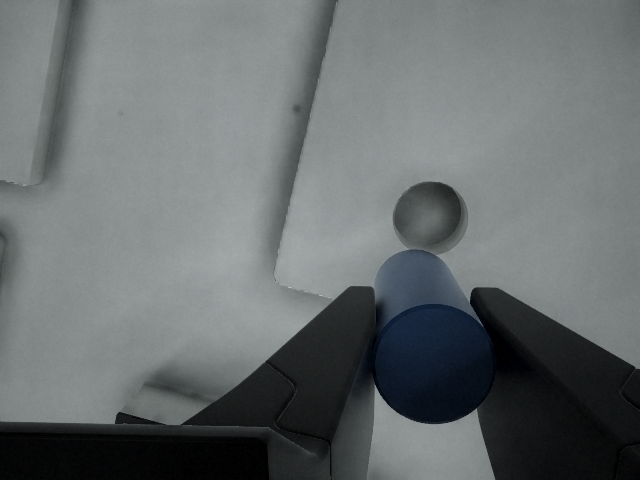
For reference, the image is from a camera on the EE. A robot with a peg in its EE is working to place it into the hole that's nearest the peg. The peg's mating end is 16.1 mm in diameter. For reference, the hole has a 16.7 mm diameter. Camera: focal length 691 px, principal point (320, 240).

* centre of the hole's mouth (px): (430, 218)
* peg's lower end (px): (414, 288)
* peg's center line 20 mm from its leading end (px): (419, 311)
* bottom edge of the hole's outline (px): (429, 255)
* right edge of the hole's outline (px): (468, 219)
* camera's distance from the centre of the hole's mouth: 15.9 cm
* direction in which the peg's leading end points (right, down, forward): [0.09, -0.13, 0.99]

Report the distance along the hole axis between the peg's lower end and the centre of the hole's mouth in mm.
Can't tell exactly when looking along the axis: roughly 7 to 24 mm. A look from the side would settle it.
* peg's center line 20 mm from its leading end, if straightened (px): (419, 314)
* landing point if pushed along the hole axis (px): (409, 267)

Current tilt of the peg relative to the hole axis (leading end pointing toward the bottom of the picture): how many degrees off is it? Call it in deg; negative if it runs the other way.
1.6

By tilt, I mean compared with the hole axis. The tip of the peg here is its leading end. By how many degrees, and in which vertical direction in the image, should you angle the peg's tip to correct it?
1.6° up

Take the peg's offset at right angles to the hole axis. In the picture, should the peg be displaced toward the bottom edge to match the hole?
No

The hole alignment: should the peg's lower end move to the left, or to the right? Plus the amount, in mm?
right, 4 mm

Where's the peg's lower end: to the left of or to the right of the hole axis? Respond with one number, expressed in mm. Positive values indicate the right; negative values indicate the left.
-4
